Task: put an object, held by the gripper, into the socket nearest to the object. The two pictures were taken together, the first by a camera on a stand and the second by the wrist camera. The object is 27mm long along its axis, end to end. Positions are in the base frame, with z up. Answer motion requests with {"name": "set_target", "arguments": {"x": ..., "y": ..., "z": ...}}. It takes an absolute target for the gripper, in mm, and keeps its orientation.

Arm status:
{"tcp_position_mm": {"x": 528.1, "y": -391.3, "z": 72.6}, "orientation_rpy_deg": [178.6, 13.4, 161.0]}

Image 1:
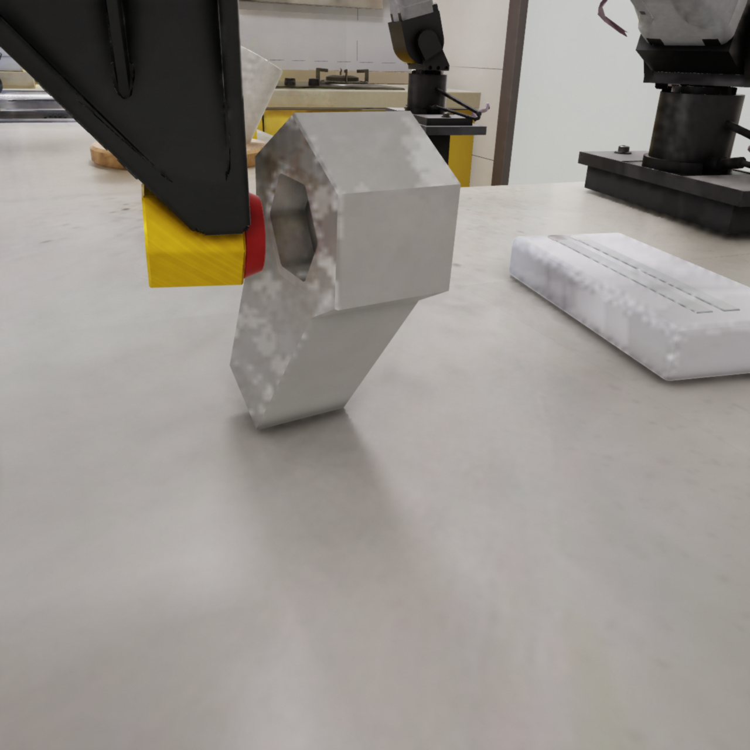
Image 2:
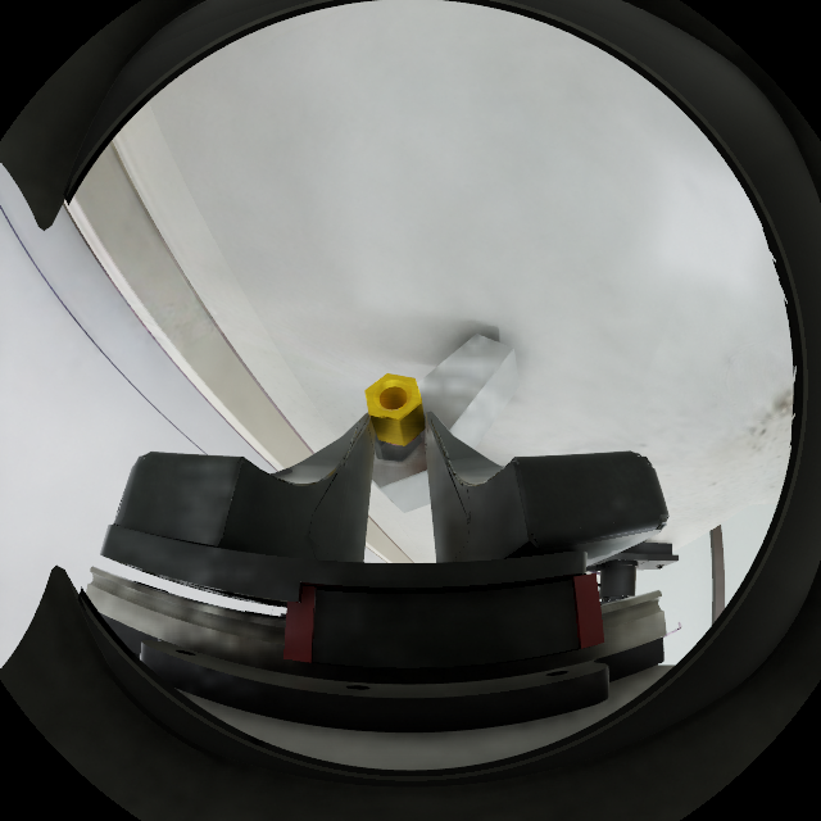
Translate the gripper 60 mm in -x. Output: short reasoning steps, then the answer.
Now at {"x": 528.1, "y": -391.3, "z": 72.6}
Move by {"x": -60.0, "y": 0.0, "z": 0.0}
x: 528.1 - 60.0 = 468.1
y: -391.3 + 0.0 = -391.3
z: 72.6 + 0.0 = 72.6
So: {"name": "set_target", "arguments": {"x": 468.1, "y": -391.3, "z": 72.6}}
